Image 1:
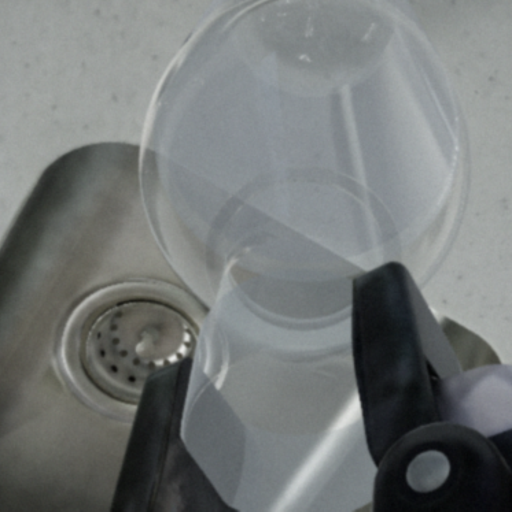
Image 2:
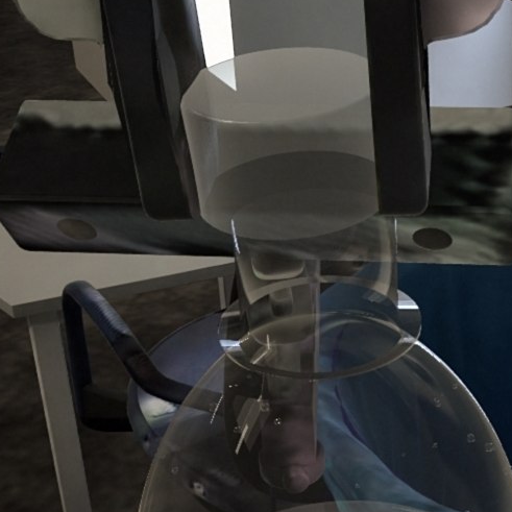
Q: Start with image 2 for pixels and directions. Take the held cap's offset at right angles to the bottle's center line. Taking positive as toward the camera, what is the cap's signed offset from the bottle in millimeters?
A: +2.9 mm
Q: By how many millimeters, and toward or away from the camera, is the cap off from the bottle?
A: 2.9 mm toward the camera.
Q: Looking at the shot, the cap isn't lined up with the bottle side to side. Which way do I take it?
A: Right
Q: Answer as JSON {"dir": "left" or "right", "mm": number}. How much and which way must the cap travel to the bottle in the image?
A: {"dir": "right", "mm": 2.4}
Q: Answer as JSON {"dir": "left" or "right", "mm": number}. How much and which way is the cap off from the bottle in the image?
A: {"dir": "left", "mm": 2.4}
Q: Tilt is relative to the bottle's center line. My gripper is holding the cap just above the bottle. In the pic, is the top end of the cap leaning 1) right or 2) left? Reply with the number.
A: 2
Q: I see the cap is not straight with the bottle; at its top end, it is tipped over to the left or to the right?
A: It is tipped to the left.
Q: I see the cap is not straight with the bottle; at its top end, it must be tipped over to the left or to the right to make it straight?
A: It must be tipped to the right.
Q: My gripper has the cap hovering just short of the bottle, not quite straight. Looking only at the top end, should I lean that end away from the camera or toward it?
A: Away from the camera.
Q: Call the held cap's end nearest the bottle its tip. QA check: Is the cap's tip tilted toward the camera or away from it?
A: The tip is tilted 5° away from the camera.
